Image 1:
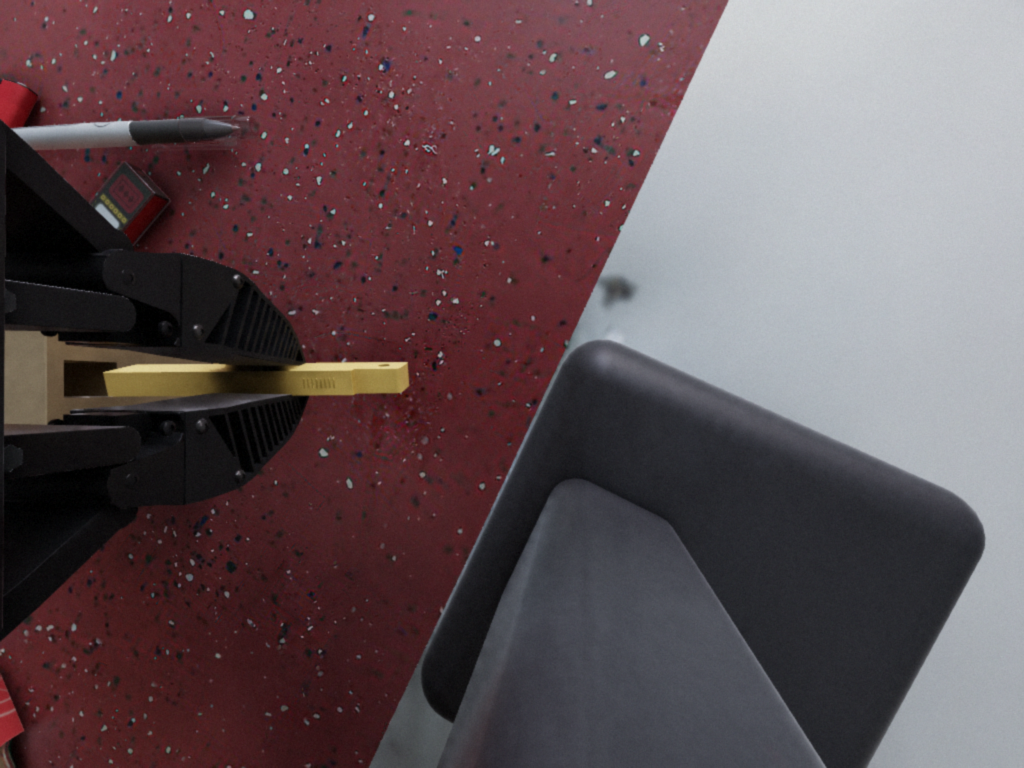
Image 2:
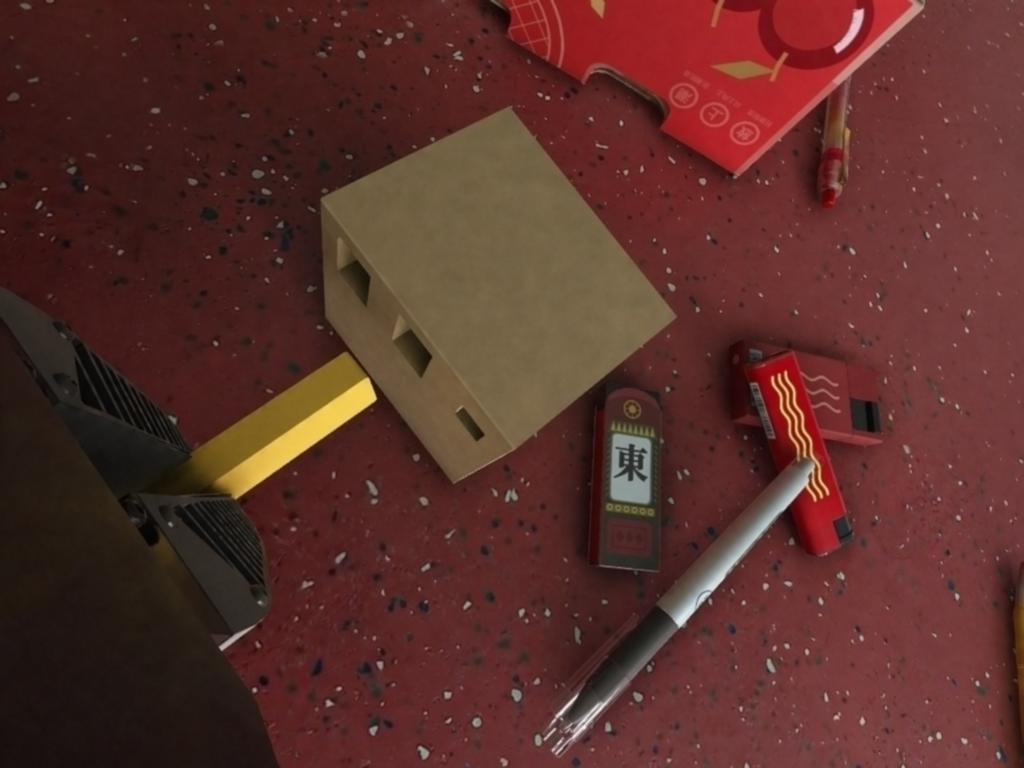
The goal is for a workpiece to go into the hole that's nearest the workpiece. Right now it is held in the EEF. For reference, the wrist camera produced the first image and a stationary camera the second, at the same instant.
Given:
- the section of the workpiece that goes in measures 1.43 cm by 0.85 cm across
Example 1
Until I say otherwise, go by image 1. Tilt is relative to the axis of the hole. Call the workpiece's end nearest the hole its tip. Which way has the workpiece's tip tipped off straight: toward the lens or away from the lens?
Toward the lens, by 5°.
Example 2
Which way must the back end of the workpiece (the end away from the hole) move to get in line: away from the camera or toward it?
Toward it
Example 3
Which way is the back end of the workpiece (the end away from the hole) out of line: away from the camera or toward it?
Away from the camera
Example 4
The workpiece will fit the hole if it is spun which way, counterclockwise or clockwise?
clockwise
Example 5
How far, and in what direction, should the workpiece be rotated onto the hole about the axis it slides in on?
13 degrees clockwise
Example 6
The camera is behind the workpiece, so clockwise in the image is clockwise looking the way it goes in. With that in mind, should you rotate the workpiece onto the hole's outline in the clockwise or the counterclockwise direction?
Rotate it in the clockwise direction.
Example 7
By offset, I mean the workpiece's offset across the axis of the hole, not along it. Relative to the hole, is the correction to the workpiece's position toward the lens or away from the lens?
Away from the lens
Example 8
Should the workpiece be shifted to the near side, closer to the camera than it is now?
No
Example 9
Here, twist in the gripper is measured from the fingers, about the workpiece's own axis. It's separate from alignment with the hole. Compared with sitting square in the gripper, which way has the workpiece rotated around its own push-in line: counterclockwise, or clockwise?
It has rotated counterclockwise, by 13 degrees.
